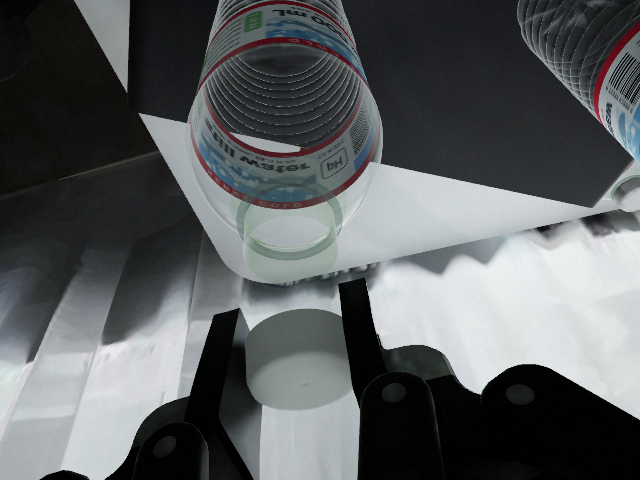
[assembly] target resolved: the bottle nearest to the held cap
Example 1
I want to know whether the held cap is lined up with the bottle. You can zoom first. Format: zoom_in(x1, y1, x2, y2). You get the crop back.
zoom_in(150, 130, 500, 480)
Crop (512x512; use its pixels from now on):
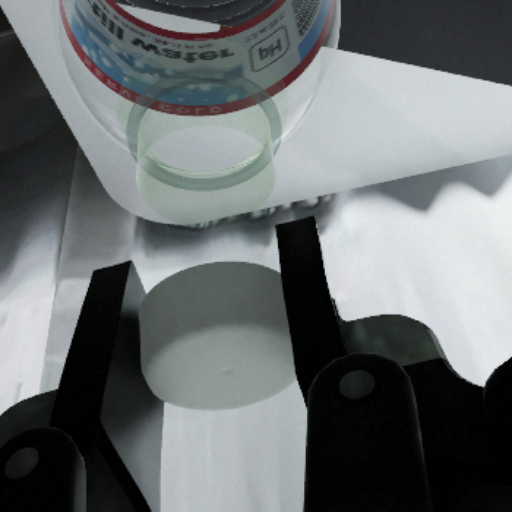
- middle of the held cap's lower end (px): (219, 313)
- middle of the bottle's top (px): (204, 137)
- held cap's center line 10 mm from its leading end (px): (225, 365)
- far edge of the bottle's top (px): (207, 192)
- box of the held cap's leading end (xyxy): [138, 261, 299, 357]
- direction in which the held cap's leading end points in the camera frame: [-0.13, -0.68, 0.73]
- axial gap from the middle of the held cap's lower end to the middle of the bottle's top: 27 mm
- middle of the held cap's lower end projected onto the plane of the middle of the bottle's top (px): (214, 200)
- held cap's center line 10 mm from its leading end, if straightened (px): (222, 365)
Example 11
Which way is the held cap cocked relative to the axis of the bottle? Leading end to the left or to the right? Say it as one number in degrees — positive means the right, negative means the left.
-3
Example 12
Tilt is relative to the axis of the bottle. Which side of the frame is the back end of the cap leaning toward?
Right
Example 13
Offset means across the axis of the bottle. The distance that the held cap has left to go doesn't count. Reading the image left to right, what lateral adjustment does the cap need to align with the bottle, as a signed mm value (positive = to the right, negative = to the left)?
-1 mm
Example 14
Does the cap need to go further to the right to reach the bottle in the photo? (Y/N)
N
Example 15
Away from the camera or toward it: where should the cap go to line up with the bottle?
Toward it
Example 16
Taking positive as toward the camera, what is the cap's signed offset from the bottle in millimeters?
-17 mm
